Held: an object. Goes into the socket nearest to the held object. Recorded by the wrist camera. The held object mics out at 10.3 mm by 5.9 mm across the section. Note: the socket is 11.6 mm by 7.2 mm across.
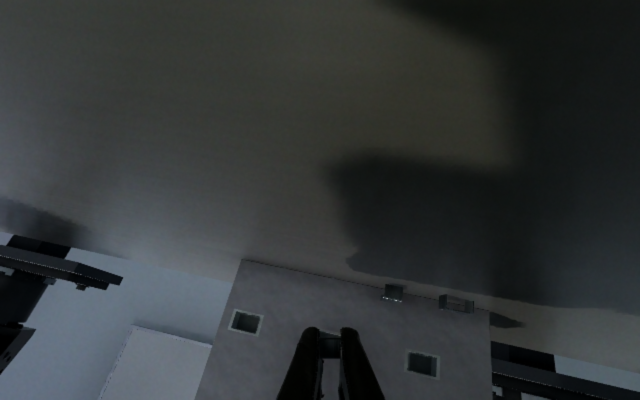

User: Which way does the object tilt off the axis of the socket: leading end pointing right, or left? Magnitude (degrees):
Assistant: left, 1.2 degrees
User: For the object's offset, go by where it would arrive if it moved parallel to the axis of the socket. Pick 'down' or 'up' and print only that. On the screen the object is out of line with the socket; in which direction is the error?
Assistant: down
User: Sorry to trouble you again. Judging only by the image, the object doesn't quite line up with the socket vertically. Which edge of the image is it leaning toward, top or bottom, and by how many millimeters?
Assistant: Bottom, 1.8 mm
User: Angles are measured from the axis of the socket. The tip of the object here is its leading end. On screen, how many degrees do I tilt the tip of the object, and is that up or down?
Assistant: 4.3°, down
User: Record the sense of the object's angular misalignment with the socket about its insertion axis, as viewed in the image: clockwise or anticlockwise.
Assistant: anticlockwise
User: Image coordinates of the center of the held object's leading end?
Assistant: (329, 347)
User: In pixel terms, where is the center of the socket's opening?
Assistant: (330, 342)
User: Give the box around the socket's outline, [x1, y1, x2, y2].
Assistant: [315, 330, 345, 354]
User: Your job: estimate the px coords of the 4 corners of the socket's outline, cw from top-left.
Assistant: (319, 330), (345, 336), (342, 354), (315, 348)
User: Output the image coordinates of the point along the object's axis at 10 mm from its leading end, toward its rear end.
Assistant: (329, 349)
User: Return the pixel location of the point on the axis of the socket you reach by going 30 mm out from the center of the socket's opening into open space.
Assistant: (330, 341)
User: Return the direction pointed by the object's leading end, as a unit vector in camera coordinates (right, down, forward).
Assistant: [0.02, 0.38, 0.93]
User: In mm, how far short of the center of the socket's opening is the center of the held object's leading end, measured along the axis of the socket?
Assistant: Hard to tell from nearly end-on: probably 18 to 33 mm. A look from the side would settle it.
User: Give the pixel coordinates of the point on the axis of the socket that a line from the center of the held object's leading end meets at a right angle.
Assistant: (330, 341)
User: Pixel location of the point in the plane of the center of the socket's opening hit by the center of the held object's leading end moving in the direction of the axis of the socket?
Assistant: (330, 347)
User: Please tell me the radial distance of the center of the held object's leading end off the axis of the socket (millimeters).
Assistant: 1.8 mm
